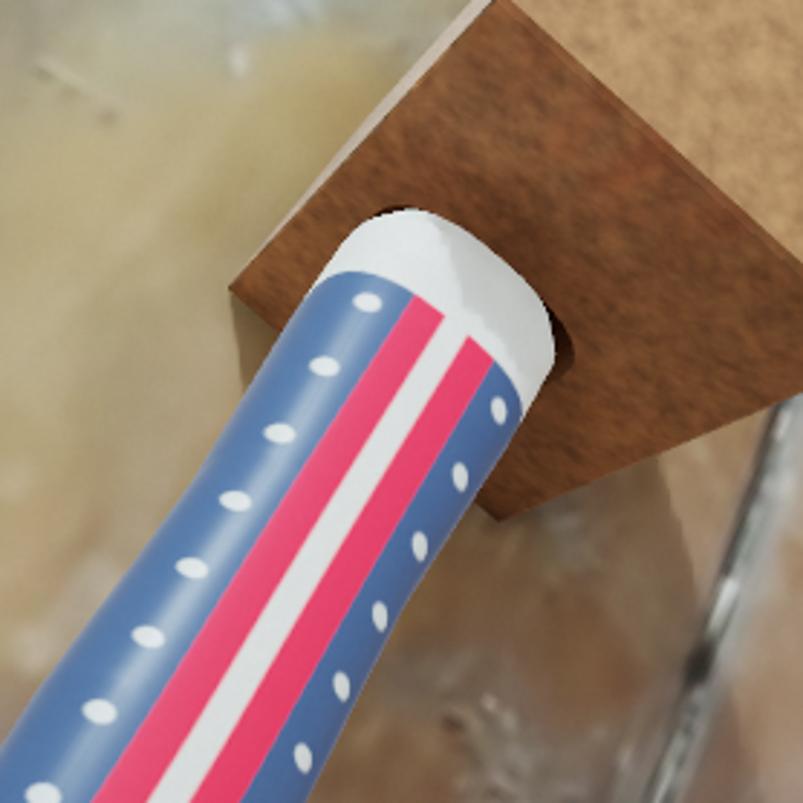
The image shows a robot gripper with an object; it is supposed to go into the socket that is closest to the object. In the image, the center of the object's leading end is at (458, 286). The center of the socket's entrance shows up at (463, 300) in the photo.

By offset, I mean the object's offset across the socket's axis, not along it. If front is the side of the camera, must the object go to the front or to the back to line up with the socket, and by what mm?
To the back, 18.6 mm.
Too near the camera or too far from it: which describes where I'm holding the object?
Too near the camera.
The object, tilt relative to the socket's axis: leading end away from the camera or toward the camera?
Away
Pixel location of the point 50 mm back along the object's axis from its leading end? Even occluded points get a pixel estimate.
(287, 554)
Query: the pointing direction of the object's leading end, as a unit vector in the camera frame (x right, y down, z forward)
[0.50, -0.71, 0.50]
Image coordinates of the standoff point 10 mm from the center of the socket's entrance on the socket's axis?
(424, 350)
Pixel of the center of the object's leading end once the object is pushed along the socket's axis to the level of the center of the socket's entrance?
(499, 233)
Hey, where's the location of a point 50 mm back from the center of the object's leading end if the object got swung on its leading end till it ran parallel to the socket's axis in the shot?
(234, 577)
